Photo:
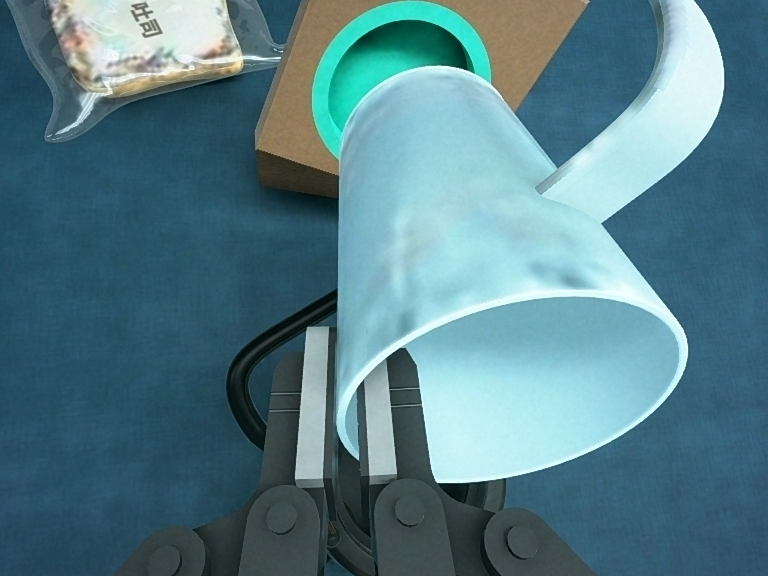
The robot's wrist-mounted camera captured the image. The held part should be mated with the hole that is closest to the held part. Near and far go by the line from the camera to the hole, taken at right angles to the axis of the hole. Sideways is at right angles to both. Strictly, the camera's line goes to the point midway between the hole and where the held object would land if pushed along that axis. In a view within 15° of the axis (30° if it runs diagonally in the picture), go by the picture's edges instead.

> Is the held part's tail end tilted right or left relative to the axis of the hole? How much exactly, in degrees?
4° left
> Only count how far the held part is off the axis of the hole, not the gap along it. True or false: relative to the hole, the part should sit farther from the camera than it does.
True
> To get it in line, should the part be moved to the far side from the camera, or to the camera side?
To the far side from the camera, 3.8 mm.
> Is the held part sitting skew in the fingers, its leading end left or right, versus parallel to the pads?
Left
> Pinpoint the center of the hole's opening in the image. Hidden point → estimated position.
(403, 100)
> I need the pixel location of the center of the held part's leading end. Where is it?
(426, 152)
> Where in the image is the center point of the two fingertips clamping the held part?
(346, 371)
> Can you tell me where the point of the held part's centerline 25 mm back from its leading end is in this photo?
(439, 193)
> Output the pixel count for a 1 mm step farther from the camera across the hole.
2.1
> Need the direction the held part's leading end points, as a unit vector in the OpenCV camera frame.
[-0.12, -0.72, 0.68]
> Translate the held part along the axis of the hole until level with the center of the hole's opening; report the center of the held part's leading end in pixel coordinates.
(398, 93)
